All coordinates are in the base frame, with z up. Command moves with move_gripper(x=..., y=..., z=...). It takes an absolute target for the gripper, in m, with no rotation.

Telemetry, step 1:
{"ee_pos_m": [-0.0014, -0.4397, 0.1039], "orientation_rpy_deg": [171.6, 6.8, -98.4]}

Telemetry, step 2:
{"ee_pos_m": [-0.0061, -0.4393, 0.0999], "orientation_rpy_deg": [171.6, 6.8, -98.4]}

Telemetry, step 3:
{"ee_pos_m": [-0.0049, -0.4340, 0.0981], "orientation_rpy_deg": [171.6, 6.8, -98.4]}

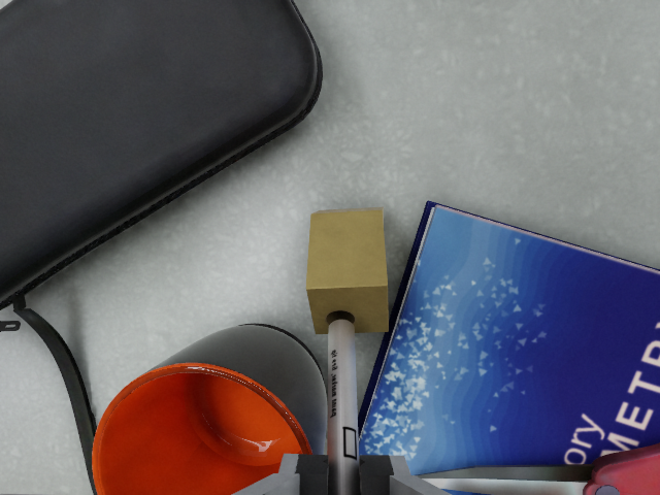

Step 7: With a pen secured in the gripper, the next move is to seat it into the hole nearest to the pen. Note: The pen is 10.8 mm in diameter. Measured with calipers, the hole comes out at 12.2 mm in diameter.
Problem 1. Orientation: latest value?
[171.6, 6.8, -98.4]
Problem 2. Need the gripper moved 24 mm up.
move_gripper(x=-0.0049, y=-0.4340, z=0.1221)
